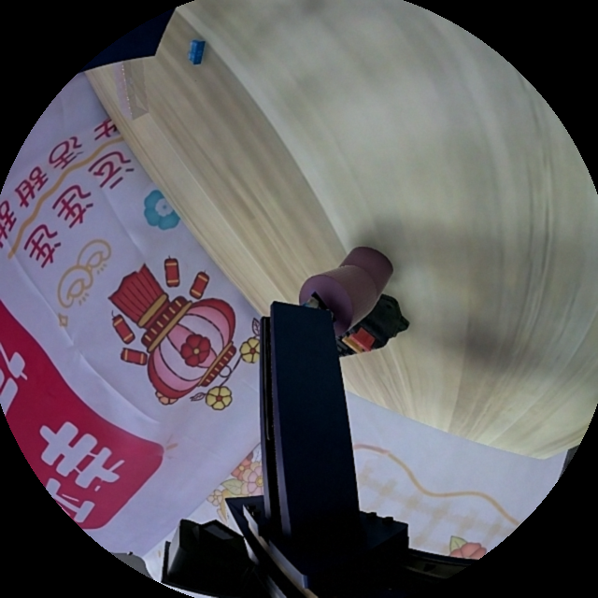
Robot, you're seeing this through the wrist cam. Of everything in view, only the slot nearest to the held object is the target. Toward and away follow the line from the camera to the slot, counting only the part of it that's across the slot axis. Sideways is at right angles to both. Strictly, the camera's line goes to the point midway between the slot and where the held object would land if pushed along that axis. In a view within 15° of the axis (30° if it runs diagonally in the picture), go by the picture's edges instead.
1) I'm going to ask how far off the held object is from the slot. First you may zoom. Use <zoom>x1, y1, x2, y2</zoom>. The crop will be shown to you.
<zoom>280, 230, 380, 330</zoom>
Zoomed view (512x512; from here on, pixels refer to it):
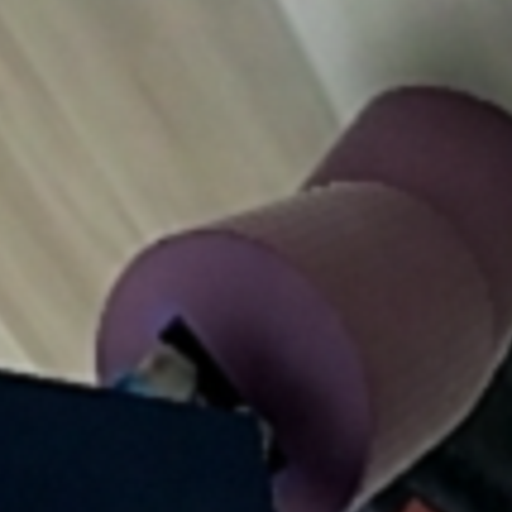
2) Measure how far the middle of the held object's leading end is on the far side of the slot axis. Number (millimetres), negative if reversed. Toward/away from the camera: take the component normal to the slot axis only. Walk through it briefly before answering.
Leading end at (218, 386), slot at (222, 397)
Gap along the axis ≈ 2.4 mm
Pushed straight in, it lands at (233, 379)
Its miss has a component of 18.4 px closer to the camera
Scale that way ≈ 7.86 px/mm
Offset = 18.4 / 7.86 = 2.3 mm
So: -2.3
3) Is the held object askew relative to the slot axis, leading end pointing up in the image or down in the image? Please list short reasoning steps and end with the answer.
Leading end at (218, 386)
10 mm back along its center line: (175, 456)
If it were straight, that would be at (154, 420)
The difference has a component of 42.0 px down in the image
At about 11.18 px/mm, that's 42.0 / 11.18 = 3.8 mm
Its tail end leans asin(3.8 / 10) = 22° that way, so its leading end points up in the image
So: up
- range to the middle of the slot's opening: 11.0 cm
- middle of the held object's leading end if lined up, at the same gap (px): (207, 405)
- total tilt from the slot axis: 22 deg
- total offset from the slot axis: 2.6 mm
